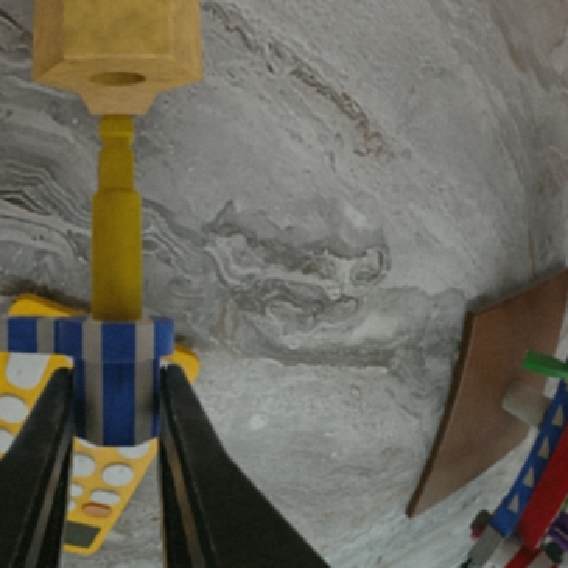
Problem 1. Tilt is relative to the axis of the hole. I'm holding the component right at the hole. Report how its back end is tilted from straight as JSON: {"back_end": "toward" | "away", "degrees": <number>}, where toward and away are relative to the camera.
{"back_end": "toward", "degrees": 16}
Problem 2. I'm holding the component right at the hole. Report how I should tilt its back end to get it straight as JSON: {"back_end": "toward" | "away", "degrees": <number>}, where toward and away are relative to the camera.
{"back_end": "away", "degrees": 16}
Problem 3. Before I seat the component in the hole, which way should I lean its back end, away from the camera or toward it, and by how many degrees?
Away from the camera, by 16 degrees.
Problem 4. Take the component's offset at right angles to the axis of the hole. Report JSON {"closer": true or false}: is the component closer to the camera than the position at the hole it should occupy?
{"closer": false}
